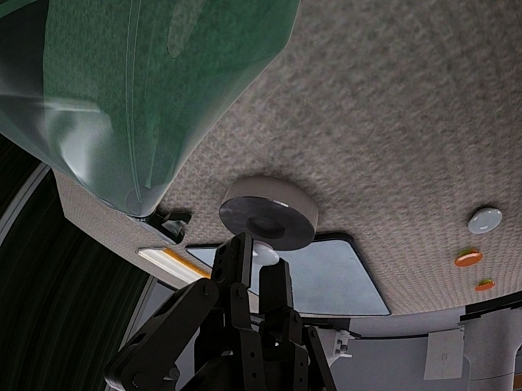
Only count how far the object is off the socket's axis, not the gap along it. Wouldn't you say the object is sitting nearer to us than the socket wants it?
Yes

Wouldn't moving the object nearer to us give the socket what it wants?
No
